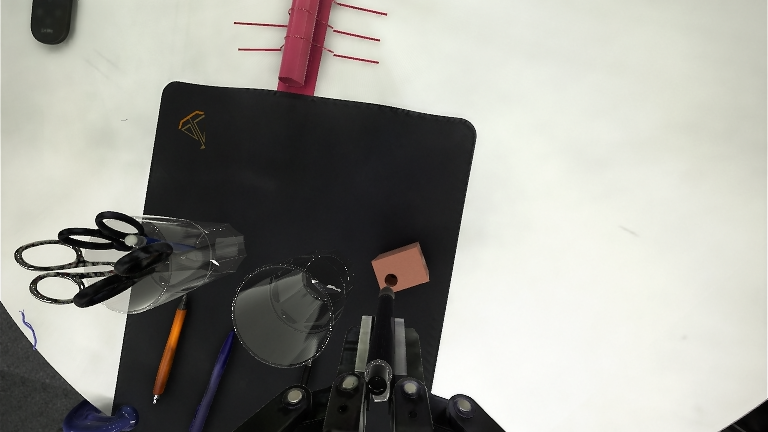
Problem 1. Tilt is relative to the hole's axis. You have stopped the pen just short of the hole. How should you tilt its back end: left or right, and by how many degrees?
Left, 5°

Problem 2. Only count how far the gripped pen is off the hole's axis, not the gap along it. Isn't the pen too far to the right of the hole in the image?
Yes

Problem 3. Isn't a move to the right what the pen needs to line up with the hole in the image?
No

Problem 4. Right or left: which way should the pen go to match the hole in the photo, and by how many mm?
Left, 2.3 mm

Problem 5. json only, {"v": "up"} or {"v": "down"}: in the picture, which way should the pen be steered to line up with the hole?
{"v": "down"}

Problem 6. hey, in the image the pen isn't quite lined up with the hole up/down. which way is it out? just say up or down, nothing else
up

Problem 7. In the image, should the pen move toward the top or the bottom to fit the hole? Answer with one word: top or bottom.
bottom
